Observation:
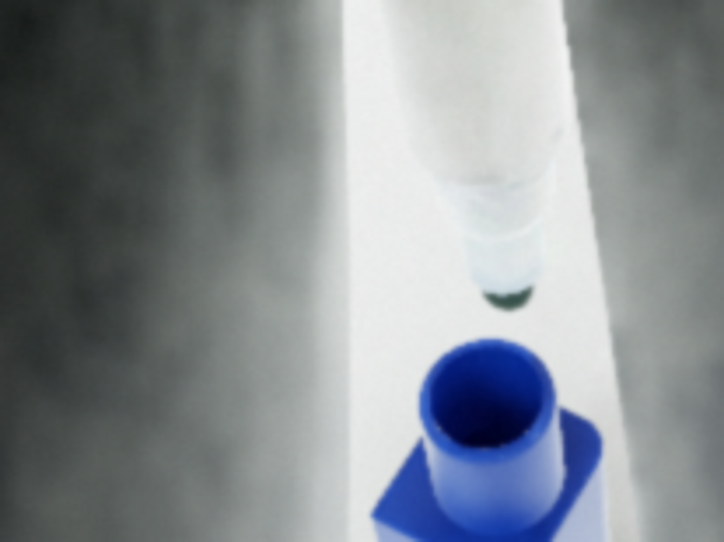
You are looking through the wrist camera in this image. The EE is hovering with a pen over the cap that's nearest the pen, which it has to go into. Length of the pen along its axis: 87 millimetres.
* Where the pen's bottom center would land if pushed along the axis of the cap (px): x=525, y=415
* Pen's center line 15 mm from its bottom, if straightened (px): x=491, y=148
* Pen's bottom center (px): x=510, y=299
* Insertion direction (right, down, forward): [0.04, 0.70, 0.72]
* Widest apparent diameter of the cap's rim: 114 px
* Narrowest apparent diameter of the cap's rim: 100 px
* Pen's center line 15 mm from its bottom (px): x=487, y=131
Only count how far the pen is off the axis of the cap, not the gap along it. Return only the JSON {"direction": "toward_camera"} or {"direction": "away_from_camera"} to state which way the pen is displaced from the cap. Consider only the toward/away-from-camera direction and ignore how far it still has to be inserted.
{"direction": "toward_camera"}
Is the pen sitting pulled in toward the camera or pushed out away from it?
Pulled in toward the camera, 2 mm.
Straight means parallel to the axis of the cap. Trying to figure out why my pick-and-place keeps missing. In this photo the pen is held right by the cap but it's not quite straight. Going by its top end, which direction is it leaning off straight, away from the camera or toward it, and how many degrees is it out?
Away from the camera, 5°
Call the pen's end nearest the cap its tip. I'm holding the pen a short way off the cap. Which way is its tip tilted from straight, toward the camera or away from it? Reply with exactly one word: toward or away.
toward
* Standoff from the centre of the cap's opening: 14 mm
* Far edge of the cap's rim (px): x=480, y=347
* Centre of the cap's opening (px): x=486, y=396
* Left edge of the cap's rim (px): x=429, y=405
